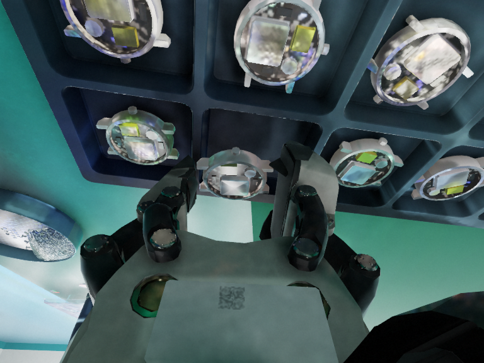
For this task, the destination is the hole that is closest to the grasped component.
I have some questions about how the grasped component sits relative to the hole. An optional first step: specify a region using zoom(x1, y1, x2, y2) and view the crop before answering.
zoom(110, 0, 400, 290)
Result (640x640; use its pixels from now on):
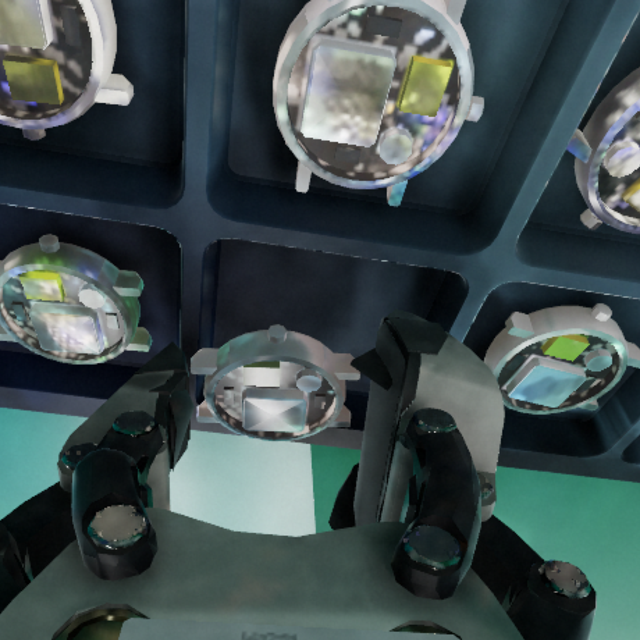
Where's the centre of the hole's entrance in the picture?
[317, 351]
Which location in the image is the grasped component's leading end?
[275, 374]
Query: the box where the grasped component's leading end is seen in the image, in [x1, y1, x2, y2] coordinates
[208, 326, 342, 414]
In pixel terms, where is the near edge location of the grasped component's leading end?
[275, 325]
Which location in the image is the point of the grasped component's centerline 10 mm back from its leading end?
[274, 403]
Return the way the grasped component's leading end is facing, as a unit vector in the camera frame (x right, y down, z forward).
[0.01, -0.78, 0.63]
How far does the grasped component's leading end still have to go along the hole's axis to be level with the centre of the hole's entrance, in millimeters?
2.6 mm
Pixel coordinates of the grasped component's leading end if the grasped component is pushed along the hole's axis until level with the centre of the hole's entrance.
[276, 367]
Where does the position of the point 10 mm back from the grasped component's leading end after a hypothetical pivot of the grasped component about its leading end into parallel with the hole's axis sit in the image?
[273, 403]
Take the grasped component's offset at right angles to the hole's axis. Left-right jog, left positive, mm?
-10.9 mm
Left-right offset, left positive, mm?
10.9 mm
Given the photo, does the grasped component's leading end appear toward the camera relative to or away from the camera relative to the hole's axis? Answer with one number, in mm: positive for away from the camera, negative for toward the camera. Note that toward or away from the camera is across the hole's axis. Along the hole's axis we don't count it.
6.8
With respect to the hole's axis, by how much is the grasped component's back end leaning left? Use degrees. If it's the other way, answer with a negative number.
-1
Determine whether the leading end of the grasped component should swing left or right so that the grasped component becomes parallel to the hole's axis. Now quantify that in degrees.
1° right
